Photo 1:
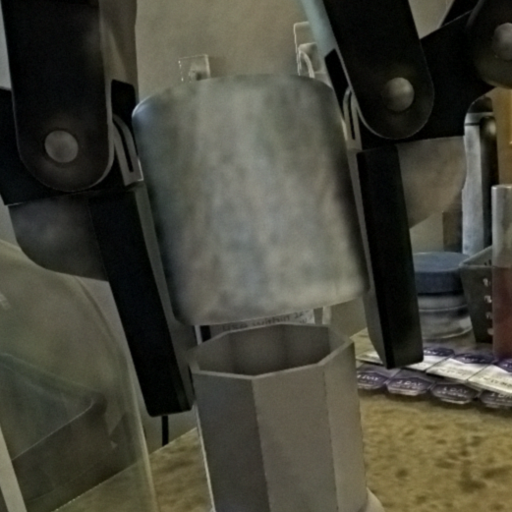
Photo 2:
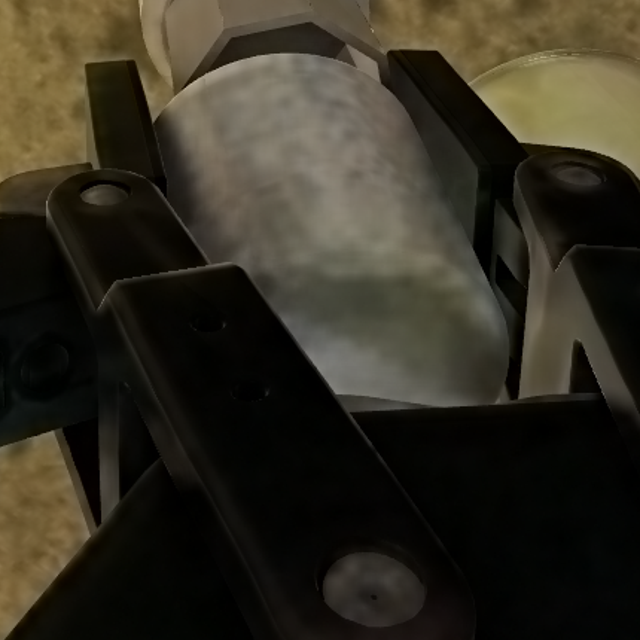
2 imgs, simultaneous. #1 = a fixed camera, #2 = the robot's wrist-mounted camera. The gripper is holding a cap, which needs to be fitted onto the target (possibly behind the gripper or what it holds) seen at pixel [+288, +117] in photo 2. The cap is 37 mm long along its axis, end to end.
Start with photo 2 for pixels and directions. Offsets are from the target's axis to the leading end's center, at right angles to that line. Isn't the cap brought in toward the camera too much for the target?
No
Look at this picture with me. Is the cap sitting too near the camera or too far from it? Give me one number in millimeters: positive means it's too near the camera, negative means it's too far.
-2.4 mm
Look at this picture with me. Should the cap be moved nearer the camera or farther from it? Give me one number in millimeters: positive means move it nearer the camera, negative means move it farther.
+2.4 mm
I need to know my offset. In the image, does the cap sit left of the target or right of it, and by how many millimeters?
Left of it, 3.1 mm
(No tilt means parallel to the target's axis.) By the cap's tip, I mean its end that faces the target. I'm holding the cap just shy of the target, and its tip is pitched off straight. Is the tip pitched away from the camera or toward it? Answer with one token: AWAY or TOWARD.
TOWARD
